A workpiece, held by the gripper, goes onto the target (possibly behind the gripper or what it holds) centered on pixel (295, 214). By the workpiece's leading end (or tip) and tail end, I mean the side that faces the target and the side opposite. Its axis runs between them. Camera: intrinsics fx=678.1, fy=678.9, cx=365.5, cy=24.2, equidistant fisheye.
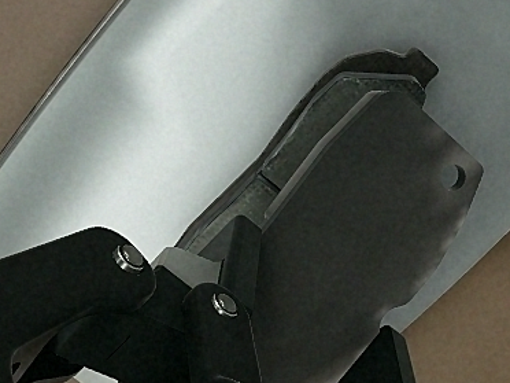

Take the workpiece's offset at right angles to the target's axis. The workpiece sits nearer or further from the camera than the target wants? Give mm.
Nearer, 5 mm.

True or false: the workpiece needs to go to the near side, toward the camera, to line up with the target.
False

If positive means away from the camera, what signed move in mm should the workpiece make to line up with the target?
+5 mm

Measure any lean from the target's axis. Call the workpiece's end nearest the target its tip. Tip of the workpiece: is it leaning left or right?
Left.

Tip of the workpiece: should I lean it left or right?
Right.

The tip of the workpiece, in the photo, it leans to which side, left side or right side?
left

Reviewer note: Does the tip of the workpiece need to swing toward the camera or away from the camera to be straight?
The tip needs to swing 14° toward the camera.
